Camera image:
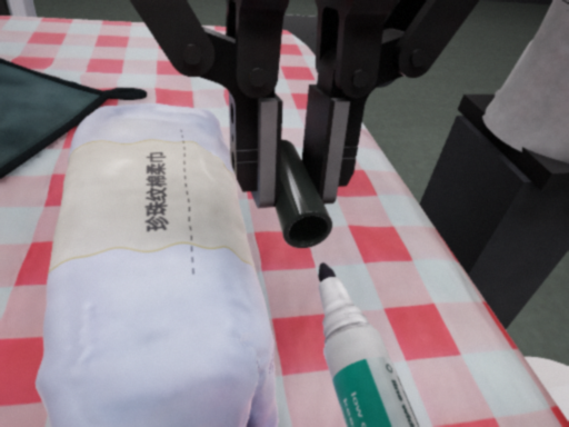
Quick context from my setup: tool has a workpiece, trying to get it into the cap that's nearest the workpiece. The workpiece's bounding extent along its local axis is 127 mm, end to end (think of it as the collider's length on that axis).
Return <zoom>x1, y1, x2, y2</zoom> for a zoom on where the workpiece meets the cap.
<zoom>230, 190, 420, 380</zoom>
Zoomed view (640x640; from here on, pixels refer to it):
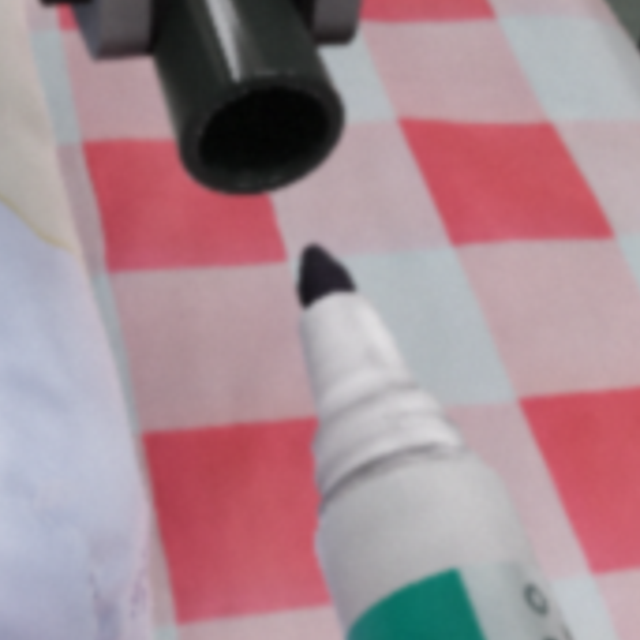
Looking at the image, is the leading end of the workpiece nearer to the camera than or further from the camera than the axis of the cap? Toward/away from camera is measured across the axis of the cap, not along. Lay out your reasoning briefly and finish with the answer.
Leading end at [311, 249], cap at [263, 137]
Gap along the axis ≈ 11.0 mm
Pushed straight in, it lands at [278, 163]
Its miss has a component of 29.6 px further from the camera
Scale that way ≈ 6.94 px/mm
Offset = 29.6 / 6.94 = 4.3 mm
So: Further
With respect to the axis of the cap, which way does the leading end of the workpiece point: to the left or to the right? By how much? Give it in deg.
1° right
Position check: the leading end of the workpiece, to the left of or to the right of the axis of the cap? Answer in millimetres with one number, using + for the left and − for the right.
-0.4
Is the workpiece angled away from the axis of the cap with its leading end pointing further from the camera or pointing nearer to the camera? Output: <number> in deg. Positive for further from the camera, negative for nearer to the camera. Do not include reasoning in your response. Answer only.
-2
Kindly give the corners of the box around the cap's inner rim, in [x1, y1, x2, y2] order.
[198, 87, 328, 183]
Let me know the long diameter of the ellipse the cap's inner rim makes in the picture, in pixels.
134
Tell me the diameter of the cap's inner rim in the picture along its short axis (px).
90
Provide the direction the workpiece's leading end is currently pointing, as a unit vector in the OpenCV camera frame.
[-0.23, -0.69, 0.68]
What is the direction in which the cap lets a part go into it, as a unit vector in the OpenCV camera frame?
[-0.23, -0.67, 0.71]
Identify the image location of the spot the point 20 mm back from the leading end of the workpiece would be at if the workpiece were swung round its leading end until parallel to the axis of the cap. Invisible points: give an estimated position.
[381, 432]
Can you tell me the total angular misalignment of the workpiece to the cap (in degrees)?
2
